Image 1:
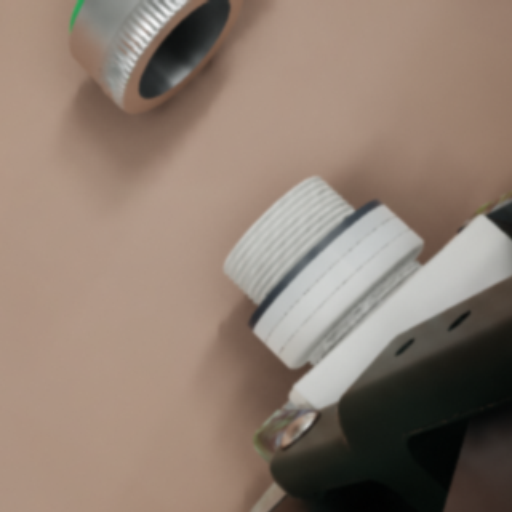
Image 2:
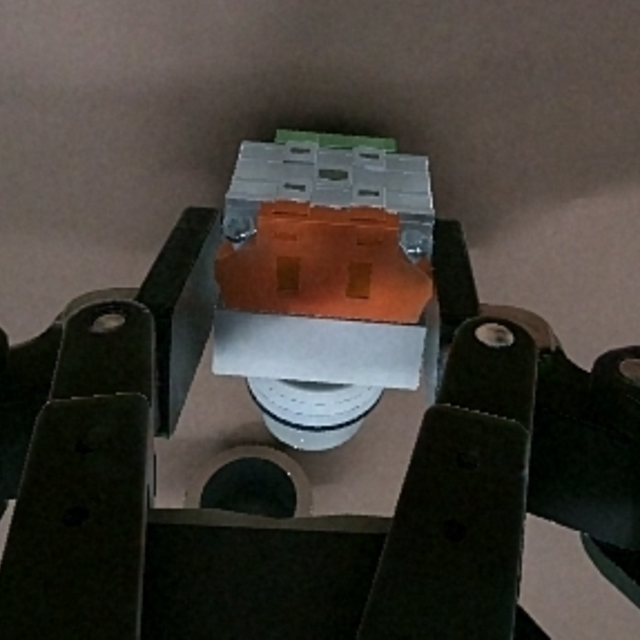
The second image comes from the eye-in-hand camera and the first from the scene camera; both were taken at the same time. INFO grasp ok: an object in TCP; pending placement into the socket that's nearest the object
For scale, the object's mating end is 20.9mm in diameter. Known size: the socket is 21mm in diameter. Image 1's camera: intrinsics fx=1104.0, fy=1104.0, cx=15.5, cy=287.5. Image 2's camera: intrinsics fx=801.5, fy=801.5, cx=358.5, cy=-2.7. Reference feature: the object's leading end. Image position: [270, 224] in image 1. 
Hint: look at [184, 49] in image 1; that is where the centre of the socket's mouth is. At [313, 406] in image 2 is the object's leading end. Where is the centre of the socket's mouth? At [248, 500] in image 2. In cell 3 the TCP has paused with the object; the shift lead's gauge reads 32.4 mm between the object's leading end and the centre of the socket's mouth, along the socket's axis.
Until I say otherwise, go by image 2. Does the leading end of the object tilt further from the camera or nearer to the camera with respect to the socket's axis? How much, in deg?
0.3° nearer

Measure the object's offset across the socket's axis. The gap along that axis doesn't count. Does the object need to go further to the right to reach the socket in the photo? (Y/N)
N

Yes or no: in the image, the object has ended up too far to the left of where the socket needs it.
No

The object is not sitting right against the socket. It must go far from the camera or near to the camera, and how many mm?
Far from the camera, by 3.7 mm.

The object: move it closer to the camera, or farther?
Farther
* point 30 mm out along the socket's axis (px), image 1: [315, 166]
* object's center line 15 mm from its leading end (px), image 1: [340, 291]
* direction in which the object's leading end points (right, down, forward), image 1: [-0.65, -0.70, 0.29]
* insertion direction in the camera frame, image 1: [-0.66, -0.69, 0.30]
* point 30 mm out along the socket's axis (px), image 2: [252, 398]
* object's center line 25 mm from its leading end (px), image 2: [321, 307]
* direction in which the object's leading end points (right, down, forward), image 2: [-0.08, 0.93, 0.36]
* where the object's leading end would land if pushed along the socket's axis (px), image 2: [305, 517]
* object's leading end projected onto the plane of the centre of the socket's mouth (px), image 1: [128, 92]

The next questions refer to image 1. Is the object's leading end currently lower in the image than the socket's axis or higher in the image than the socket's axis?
lower

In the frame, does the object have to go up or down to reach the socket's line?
It has to go up in the frame.

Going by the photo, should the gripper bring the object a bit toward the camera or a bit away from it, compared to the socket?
A bit away from the camera, 6.4 mm.

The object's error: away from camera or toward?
Toward the camera.
